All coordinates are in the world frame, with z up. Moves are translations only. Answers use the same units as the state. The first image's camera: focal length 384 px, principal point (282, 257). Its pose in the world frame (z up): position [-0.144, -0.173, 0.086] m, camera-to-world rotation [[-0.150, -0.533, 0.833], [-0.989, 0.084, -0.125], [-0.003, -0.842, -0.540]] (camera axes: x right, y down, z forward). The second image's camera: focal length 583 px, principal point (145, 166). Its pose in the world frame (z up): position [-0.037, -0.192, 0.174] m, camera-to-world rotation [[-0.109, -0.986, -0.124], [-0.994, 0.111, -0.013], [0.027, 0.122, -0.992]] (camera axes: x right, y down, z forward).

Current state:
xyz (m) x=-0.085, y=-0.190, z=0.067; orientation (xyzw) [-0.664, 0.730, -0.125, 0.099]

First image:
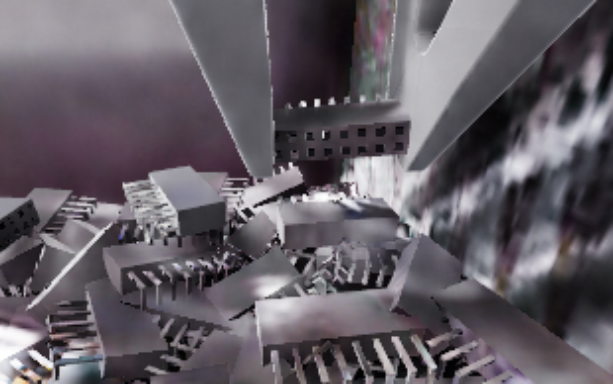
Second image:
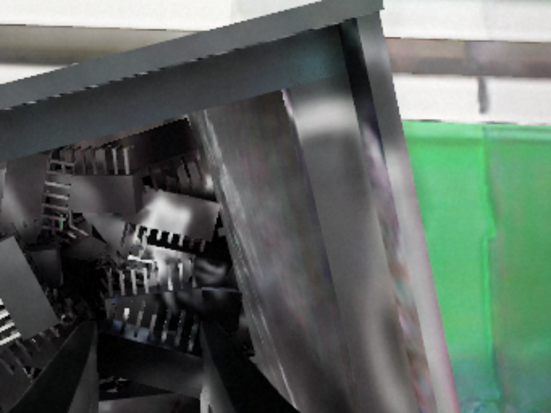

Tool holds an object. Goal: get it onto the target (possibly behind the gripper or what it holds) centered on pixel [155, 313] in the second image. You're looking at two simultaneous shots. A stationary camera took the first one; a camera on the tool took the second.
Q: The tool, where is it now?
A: x=-0.085, y=-0.190, z=0.067
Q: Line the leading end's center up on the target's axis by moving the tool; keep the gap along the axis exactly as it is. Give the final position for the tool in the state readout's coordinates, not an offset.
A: x=-0.085, y=-0.190, z=0.067
